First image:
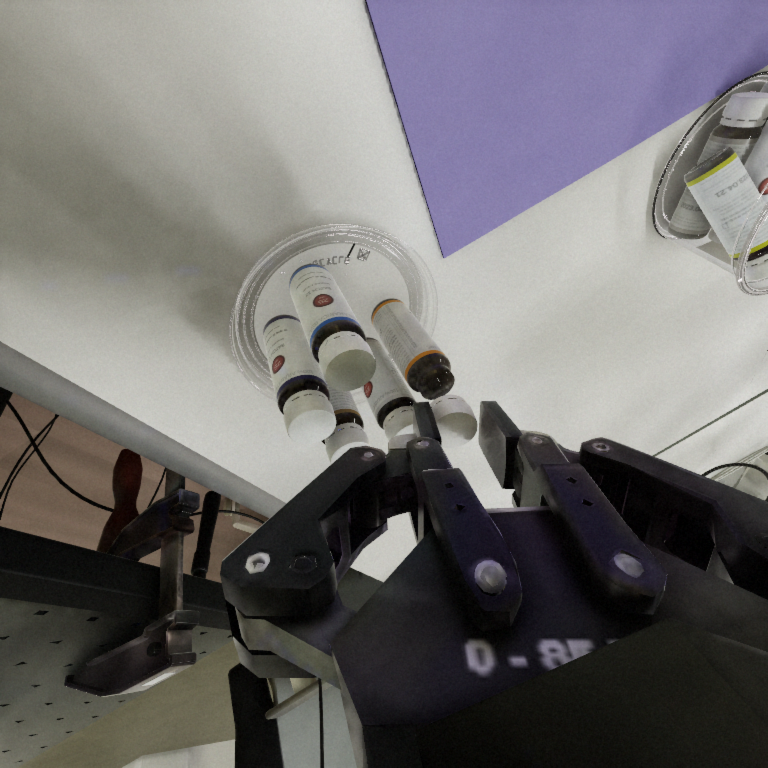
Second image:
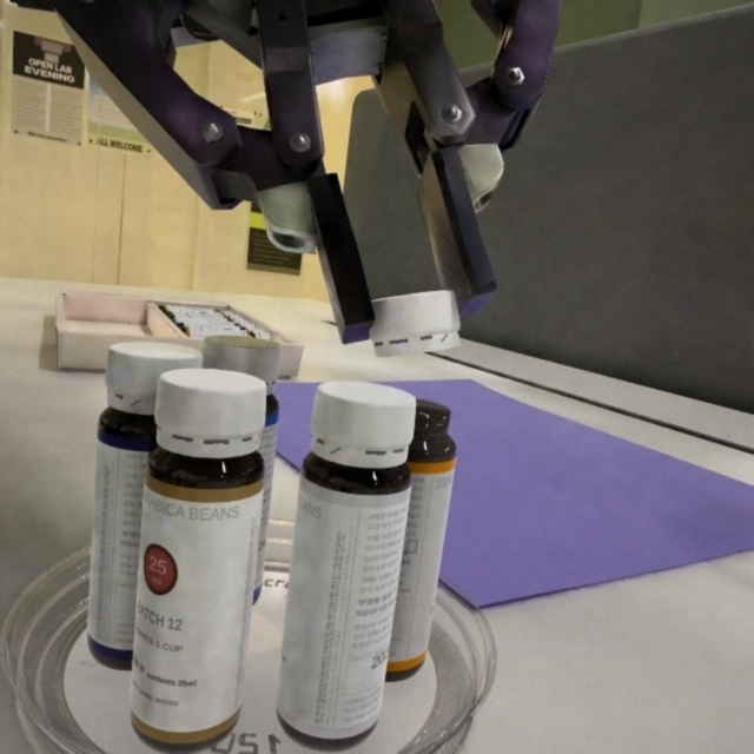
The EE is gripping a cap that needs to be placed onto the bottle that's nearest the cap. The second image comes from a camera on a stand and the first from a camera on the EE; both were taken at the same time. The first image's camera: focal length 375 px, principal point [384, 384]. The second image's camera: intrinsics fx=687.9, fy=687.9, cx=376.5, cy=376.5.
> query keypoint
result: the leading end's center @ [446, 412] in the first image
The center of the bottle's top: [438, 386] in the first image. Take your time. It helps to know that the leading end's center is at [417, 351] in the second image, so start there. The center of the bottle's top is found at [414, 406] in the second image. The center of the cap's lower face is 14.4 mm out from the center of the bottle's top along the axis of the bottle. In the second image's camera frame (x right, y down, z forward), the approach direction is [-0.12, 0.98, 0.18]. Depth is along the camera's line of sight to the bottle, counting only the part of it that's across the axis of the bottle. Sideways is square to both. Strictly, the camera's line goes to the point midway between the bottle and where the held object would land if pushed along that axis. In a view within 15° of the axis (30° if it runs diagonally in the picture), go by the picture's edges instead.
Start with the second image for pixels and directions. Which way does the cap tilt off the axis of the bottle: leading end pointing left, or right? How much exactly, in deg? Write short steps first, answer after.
Leading end at [417, 351]
10 mm back along its center line: [412, 310]
If it were straight, that would be at [423, 310]
The difference has a component of 11.0 px left
At about 4.16 px/mm, that's 11.0 / 4.16 = 2.6 mm
Its back end leans asin(2.6 / 10) = 15° that way, so its leading end points right
=> right, 15°

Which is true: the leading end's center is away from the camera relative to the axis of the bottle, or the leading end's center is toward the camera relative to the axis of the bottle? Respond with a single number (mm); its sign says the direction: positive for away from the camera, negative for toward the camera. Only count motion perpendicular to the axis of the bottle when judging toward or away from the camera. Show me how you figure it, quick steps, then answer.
The second image: leading end at [417, 351], bottle at [414, 406]
The first image: leading end at [446, 412], bottle at [438, 386]
Let g be the gap along the axis, d the offset away from the second image's camera, and s the offset to the right in the second image
s ≈ -1.1 mm
In the second image it looks 13.2 mm out along the axis: 0.98 g + 0.21 d = 13.2
In the first image it looks -3.5 mm across the axis (right is positive): 0.68 d + 0.74 s = -3.5
Solving: g = 14.3 mm, d = -4.0 mm
=> -4.0

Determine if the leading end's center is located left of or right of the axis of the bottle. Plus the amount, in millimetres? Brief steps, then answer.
Leading end at [417, 351], bottle at [414, 406]
Gap along the axis ≈ 14.4 mm
Pushed straight on, it lands at [409, 409]
Its miss has a component of 4.6 px left
Scale that way ≈ 4.02 px/mm
Offset = 4.6 / 4.02 = 1.1 mm
=> left, 1.1 mm

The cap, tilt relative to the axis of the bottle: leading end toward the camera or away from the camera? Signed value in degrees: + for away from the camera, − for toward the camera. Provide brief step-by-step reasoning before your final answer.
If it were straight, the cap would be seen about 82° from end-on
It's seen about 88° from end-on
Its back end leans 88 - 82 = 6° away from the camera, so its leading end points toward the camera
=> -6
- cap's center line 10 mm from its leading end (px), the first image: [452, 425]
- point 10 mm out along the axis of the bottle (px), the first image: [447, 399]
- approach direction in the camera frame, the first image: [-0.34, -0.63, 0.69]
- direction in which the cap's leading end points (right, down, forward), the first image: [-0.11, -0.56, 0.82]
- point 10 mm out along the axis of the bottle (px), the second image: [420, 367]
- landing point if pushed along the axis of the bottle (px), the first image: [433, 392]

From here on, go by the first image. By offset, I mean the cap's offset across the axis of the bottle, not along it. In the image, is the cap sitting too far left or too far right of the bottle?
Left

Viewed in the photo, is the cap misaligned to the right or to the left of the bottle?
Left

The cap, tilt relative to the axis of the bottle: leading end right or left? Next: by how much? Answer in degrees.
right, 8°

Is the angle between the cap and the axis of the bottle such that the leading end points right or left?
right
